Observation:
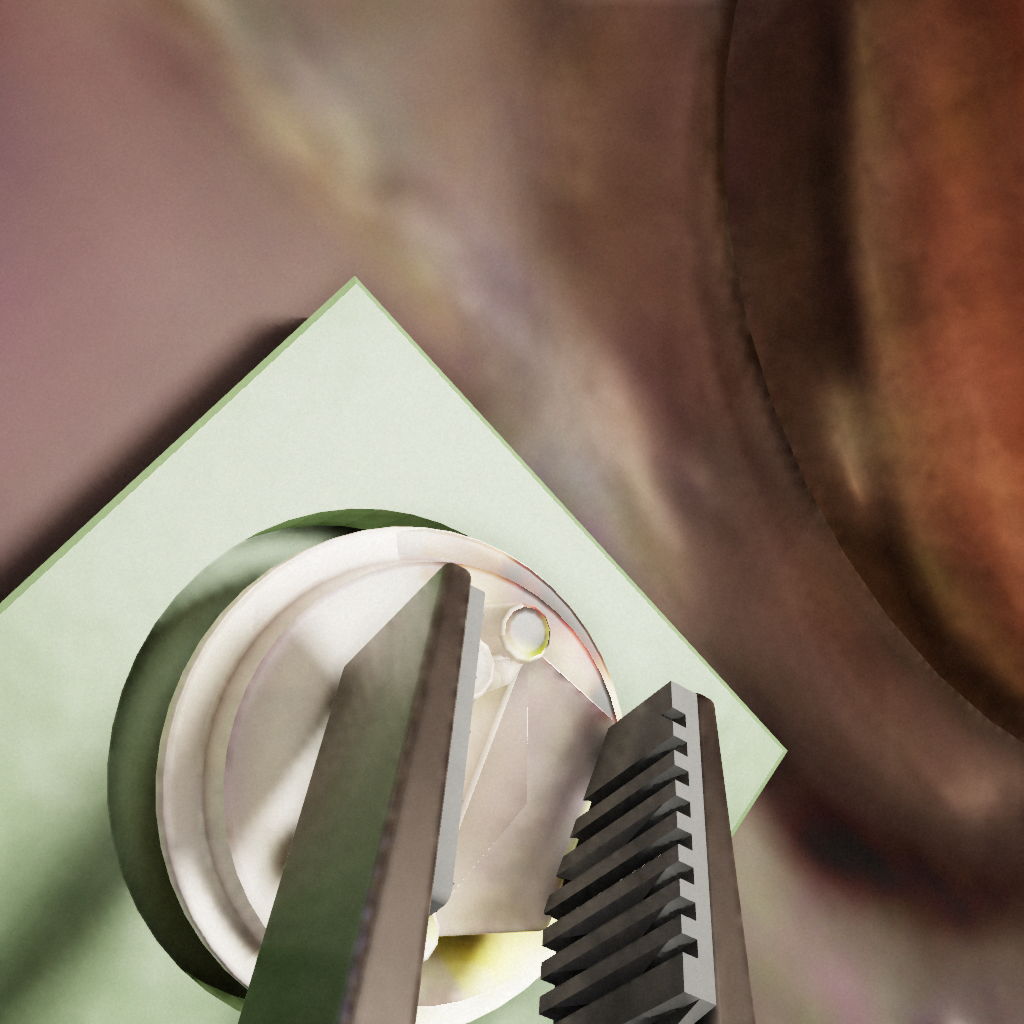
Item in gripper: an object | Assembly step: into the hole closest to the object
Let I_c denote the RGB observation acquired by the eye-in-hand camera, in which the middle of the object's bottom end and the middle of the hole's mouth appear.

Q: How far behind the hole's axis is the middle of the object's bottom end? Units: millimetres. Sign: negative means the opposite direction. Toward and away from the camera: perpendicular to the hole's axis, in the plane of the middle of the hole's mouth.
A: 4
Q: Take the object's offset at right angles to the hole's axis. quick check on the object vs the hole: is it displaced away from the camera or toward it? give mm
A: away from the camera, 4 mm
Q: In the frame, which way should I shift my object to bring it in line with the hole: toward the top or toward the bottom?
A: top
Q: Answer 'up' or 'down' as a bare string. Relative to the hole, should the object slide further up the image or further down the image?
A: up
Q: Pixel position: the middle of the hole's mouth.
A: [374, 762]
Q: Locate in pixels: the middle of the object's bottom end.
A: [404, 772]
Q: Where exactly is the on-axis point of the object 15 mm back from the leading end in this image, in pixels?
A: [449, 778]
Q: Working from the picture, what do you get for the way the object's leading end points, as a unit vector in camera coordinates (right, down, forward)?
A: [-0.46, 0.14, 0.88]
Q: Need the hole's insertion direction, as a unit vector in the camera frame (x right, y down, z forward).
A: [-0.46, 0.15, 0.88]
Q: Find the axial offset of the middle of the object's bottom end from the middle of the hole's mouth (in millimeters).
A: 1
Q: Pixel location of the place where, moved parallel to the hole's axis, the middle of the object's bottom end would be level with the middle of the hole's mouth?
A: [400, 772]
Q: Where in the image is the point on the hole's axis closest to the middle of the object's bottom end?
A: [378, 762]
